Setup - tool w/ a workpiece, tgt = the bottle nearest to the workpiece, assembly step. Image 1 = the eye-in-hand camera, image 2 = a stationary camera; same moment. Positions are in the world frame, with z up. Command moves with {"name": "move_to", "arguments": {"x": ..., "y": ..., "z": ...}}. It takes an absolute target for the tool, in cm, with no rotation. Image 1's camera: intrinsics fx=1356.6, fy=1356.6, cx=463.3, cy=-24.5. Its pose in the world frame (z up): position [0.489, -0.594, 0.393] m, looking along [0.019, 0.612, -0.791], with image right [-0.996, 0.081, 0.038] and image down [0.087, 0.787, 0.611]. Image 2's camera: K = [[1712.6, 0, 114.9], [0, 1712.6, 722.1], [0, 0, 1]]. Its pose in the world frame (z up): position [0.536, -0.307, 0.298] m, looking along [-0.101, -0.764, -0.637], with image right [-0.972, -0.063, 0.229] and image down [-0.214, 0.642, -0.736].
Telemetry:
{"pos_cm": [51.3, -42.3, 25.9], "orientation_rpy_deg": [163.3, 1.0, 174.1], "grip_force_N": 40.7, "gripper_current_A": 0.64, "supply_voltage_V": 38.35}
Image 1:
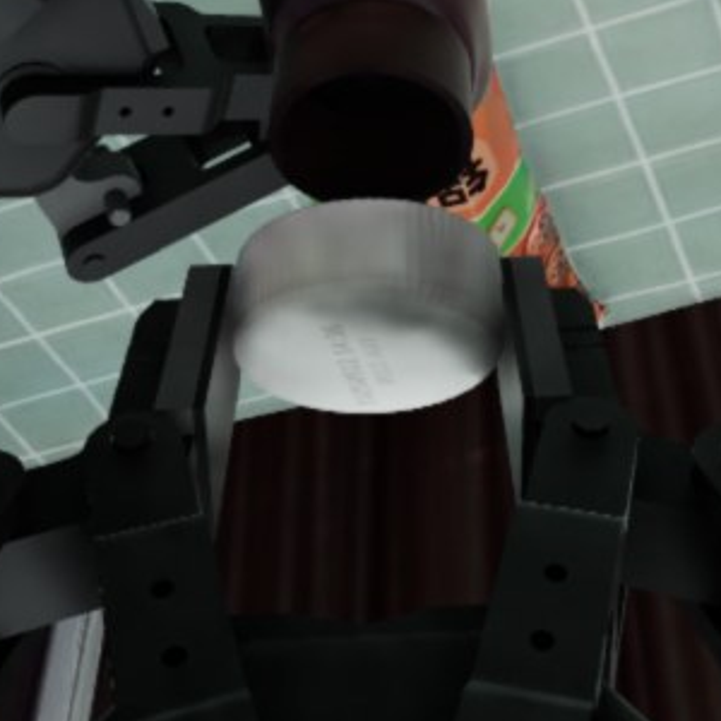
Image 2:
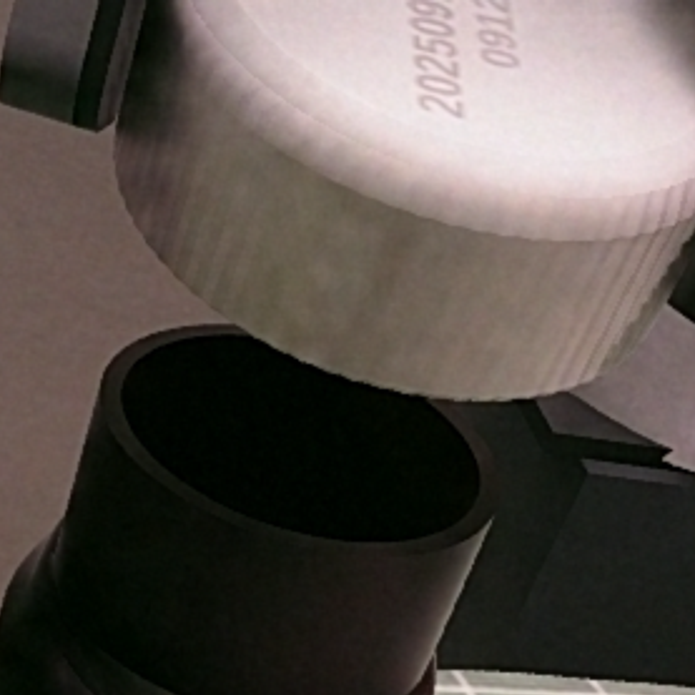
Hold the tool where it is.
{"name": "move_to", "arguments": {"x": 51.3, "y": -42.3, "z": 25.9}}
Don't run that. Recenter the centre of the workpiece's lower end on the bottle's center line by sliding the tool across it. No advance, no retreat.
{"name": "move_to", "arguments": {"x": 51.3, "y": -42.8, "z": 25.9}}
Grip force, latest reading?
40.7 N
